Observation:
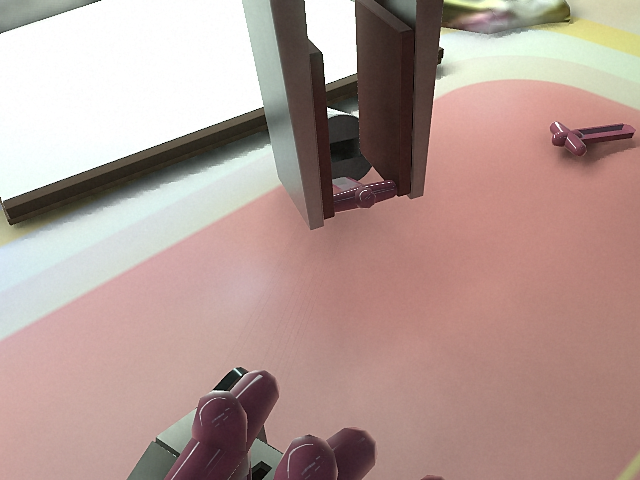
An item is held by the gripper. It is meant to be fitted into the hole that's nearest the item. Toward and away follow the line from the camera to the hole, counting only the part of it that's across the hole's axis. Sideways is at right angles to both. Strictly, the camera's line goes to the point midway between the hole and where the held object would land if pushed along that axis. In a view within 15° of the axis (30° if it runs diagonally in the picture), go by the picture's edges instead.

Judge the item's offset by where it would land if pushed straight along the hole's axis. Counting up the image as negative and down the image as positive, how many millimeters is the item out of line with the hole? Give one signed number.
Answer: +8.5 mm
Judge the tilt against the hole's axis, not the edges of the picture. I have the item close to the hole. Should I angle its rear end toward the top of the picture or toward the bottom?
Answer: Bottom
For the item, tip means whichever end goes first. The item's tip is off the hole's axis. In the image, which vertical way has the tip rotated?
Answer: Down
